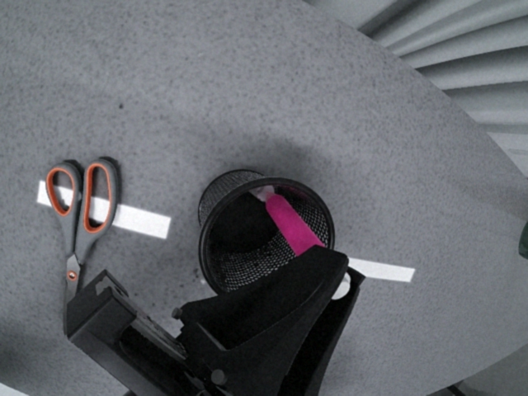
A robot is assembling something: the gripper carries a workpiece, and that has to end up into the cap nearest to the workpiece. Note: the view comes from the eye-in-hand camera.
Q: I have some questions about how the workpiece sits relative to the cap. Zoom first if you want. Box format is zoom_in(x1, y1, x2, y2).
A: zoom_in(220, 130, 320, 230)
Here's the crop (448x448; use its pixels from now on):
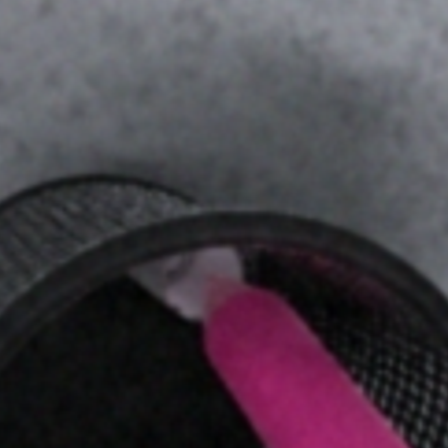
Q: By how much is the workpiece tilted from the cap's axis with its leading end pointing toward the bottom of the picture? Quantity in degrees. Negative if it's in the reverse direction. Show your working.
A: Leading end at (210, 280)
50 mm back along its center line: (306, 409)
If it were straight, that would be at (309, 342)
The difference has a component of 68.7 px toward the bottom of the picture
At about 6.67 px/mm, that's 68.7 / 6.67 = 10.3 mm
Its rear end leans asin(10.3 / 50) = 12° that way, so its leading end points toward the top of the picture
So: -12
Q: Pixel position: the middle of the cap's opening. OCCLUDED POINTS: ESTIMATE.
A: (204, 277)
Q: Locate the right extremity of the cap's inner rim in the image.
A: (241, 275)
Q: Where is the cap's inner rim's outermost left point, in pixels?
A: (166, 279)
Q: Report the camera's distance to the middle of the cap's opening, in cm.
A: 22.7 cm
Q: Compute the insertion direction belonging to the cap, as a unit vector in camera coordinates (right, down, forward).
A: [-0.27, -0.19, 0.94]
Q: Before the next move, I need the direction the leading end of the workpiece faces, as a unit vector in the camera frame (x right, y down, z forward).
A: [-0.27, -0.39, 0.88]
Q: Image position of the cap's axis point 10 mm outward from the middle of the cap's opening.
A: (220, 287)
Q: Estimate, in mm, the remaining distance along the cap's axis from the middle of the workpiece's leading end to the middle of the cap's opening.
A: 4.0 mm
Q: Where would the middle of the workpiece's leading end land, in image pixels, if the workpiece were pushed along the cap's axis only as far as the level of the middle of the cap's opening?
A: (204, 276)
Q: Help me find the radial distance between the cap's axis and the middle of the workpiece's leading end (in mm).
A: 0.2 mm
